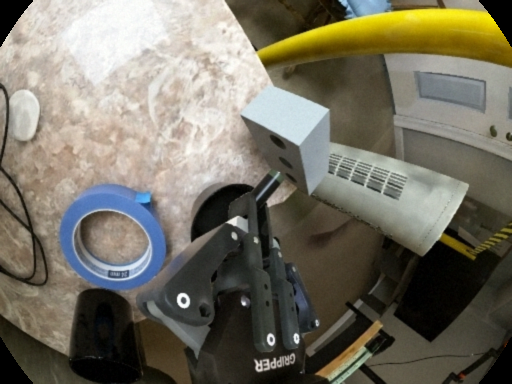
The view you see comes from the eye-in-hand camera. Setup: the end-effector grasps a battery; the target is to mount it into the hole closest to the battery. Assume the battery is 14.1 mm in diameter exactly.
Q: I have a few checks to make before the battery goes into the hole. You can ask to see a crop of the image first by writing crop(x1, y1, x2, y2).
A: crop(230, 130, 330, 230)
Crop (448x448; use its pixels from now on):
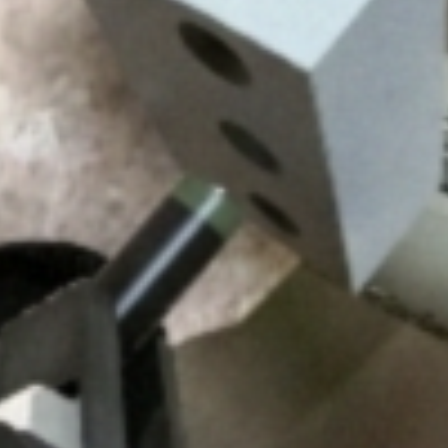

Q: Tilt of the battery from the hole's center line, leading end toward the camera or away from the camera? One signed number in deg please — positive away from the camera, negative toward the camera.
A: -2

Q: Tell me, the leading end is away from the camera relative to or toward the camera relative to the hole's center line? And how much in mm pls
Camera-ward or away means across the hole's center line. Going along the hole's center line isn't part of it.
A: Can't tell exactly from this view: somewhere between 17 mm toward and 3 mm toward. I'd look again from closer, or from another side.

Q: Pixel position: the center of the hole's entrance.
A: [249, 147]

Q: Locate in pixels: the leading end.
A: [218, 191]

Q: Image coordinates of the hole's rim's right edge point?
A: [280, 173]

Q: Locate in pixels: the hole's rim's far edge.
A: [243, 155]

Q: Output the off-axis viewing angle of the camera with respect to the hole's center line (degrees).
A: 74°

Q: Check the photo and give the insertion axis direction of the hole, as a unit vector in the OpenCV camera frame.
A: [0.64, -0.76, 0.07]

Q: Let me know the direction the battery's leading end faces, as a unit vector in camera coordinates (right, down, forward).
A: [0.64, -0.77, 0.03]

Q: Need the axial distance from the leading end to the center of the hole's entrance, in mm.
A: 12 mm

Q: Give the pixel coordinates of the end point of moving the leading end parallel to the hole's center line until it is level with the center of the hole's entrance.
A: [260, 140]
